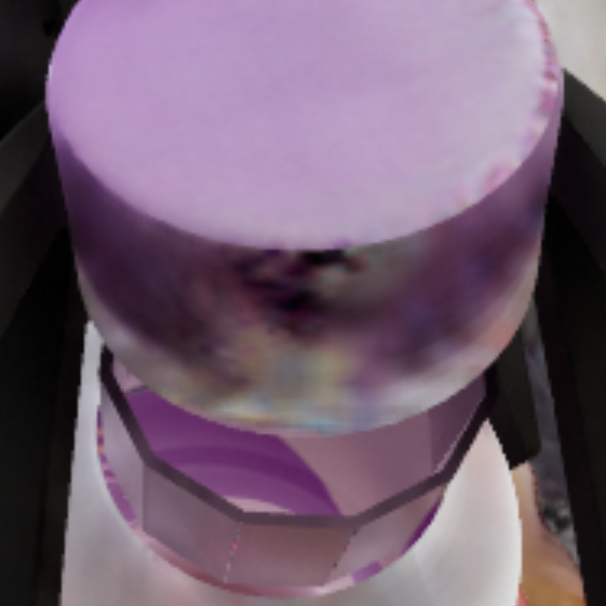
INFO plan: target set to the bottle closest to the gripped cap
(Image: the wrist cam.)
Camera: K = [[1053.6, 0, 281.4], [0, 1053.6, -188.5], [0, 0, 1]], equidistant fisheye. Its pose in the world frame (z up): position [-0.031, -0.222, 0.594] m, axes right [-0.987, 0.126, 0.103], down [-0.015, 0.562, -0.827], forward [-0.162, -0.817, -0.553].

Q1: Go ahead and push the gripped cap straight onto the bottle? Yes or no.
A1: No. Swing the gripped cap's upper end 8° right and 3° to the near side, pivoting on its lower end. Move the gripped cap 2 mm right and 10 mm to the near side. Then slide it straight on.
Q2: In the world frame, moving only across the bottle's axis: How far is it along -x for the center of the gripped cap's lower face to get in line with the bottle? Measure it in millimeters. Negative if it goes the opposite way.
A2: -1
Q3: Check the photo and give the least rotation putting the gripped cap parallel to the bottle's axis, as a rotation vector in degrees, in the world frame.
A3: [-6, -7, 0]
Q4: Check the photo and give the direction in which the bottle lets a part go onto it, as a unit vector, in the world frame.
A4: [0.00, 0.00, -1.00]
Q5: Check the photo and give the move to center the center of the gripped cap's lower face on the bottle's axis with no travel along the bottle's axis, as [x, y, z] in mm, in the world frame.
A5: [1.0, 9.9, 0.0]
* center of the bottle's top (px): (303, 345)
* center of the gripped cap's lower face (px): (307, 237)
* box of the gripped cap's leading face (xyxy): [77, 82, 537, 437]
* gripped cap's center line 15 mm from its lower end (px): (305, 143)
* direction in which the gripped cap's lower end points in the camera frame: [0.03, 0.87, 0.48]
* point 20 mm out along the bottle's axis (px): (330, 246)
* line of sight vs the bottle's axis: 28°
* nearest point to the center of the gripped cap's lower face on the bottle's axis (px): (311, 318)
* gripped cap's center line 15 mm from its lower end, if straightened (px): (326, 153)
